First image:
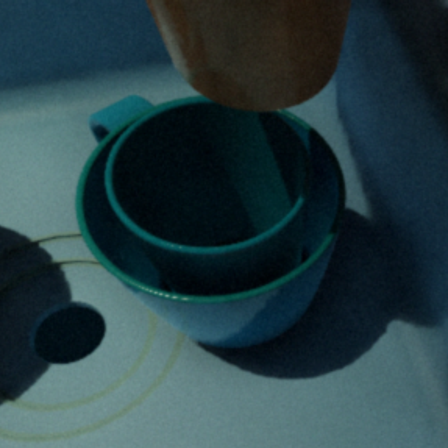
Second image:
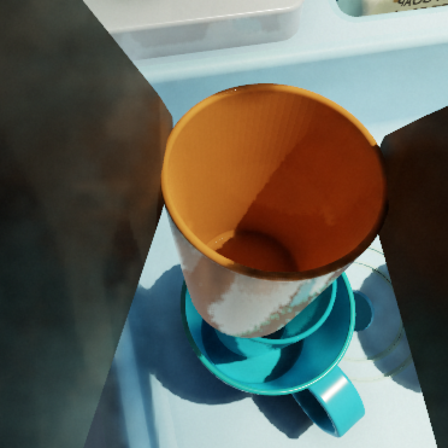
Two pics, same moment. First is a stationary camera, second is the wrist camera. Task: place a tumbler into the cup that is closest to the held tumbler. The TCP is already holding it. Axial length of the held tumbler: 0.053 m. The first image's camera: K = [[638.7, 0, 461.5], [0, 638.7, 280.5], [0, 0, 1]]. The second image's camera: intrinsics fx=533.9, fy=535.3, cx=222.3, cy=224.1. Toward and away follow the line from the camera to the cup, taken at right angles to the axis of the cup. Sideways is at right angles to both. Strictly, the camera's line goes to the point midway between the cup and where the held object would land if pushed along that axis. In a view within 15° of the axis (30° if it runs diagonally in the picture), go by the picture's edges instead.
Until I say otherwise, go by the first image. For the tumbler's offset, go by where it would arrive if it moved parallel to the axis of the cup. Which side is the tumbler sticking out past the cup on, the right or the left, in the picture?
right
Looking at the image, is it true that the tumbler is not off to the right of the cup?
No
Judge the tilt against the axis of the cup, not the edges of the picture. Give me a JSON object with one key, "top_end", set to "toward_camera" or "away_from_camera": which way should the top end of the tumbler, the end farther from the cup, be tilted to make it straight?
{"top_end": "away_from_camera"}
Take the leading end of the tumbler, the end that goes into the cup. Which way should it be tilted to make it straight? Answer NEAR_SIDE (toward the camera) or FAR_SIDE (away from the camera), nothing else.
NEAR_SIDE
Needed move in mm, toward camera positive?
7.9 mm
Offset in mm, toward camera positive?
-7.9 mm
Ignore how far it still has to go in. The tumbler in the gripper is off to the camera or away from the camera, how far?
Away from the camera, 7.9 mm.
